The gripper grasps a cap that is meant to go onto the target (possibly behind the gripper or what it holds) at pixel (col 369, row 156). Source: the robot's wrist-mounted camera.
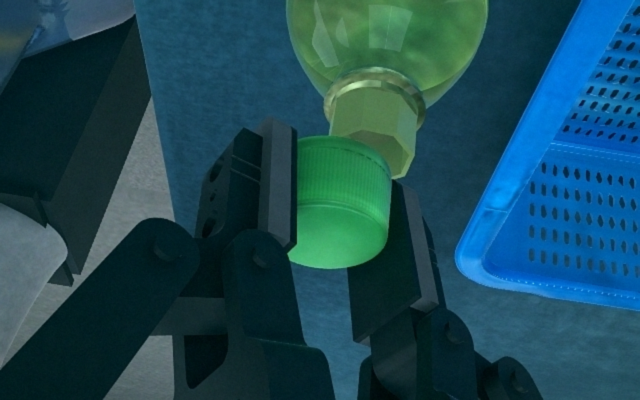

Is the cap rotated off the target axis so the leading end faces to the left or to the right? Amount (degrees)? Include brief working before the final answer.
Leading end at (328, 176)
10 mm back along its center line: (326, 209)
If it were straight, that would be at (323, 209)
The difference has a component of 2.6 px to the right
At about 4.22 px/mm, that's 2.6 / 4.22 = 0.6 mm
Its tail end leans asin(0.6 / 10) = 3° that way, so its leading end points to the left
Answer: left, 3°

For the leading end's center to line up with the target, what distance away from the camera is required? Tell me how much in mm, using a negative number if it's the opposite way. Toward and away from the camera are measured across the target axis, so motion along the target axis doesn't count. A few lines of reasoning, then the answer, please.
Leading end at (328, 176), target at (369, 156)
Gap along the axis ≈ 18.7 mm
Pushed straight on, it lands at (337, 120)
Its miss has a component of 31.3 px nearer to the camera
Scale that way ≈ 2.46 px/mm
Offset = 31.3 / 2.46 = 12.7 mm
Answer: 12.7

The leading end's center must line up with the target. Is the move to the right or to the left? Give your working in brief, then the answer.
Leading end at (328, 176), target at (369, 156)
Gap along the axis ≈ 18.7 mm
Pushed straight on, it lands at (337, 120)
Its miss has a component of 36.8 px to the left
Scale that way ≈ 3.71 px/mm
Offset = 36.8 / 3.71 = 9.9 mm
Answer: right

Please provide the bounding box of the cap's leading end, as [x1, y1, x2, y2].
[267, 134, 391, 212]

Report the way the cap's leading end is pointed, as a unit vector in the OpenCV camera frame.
[0.07, -0.81, 0.58]

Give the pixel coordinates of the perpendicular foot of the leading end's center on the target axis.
(363, 211)
